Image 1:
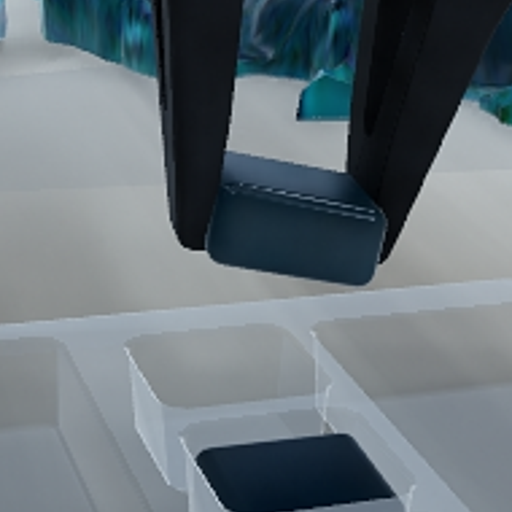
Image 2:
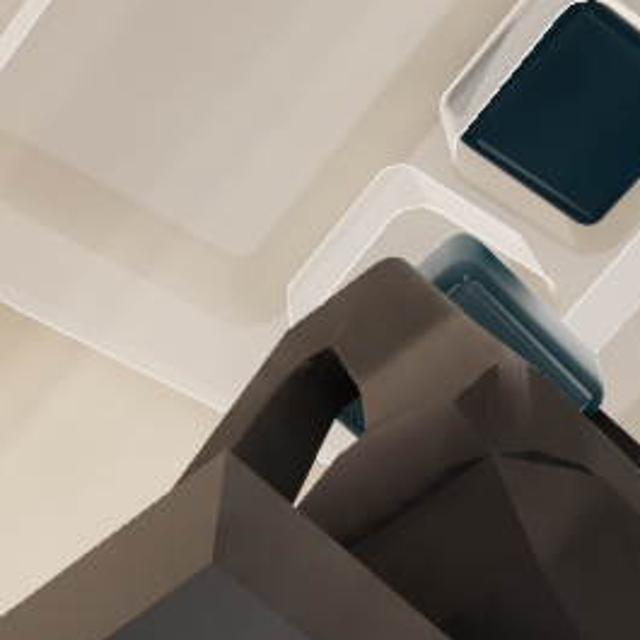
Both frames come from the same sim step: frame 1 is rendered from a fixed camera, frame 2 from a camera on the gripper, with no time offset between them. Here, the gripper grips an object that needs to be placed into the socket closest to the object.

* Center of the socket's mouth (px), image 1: (226, 363)
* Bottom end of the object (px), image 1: (276, 256)
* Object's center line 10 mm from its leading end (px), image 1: (293, 176)
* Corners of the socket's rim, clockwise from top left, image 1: (120, 337), (280, 322), (338, 390), (165, 410)
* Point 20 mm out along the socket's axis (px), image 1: (227, 214)
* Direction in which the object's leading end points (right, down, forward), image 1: [-0.23, 0.90, 0.36]
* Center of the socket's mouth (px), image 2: (426, 326)
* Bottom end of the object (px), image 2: (457, 352)
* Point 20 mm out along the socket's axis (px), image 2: (464, 435)
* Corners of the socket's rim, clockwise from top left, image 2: (411, 196), (571, 294), (439, 444), (277, 358)
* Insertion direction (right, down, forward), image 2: [-0.24, -0.54, 0.81]
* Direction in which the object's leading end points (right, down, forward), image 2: [-0.07, -0.45, 0.89]
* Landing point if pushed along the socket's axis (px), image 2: (426, 268)
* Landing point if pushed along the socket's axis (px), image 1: (273, 377)

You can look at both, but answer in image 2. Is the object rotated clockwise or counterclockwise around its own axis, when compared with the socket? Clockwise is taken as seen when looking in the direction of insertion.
Clockwise

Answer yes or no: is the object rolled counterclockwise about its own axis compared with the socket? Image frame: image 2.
No

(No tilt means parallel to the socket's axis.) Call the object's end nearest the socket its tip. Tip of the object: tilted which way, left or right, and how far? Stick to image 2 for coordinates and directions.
8° to the right

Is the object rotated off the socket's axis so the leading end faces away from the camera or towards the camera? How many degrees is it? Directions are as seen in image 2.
Away, 9°

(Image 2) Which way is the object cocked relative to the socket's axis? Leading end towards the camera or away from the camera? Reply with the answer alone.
Away

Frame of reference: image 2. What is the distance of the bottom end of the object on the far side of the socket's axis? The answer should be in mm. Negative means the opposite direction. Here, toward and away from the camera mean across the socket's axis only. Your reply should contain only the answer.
-6.9

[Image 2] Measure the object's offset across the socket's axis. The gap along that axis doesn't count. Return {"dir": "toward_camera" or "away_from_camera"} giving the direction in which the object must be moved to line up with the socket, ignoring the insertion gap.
{"dir": "away_from_camera"}

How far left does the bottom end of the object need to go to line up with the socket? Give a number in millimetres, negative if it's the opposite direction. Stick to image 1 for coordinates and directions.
6.0

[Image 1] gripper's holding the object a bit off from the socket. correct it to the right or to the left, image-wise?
to the left

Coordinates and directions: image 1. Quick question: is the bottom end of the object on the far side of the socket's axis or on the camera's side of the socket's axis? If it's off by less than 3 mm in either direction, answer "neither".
Camera's side

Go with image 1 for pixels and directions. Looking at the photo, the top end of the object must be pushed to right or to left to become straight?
left

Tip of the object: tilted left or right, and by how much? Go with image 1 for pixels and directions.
Left by 11°
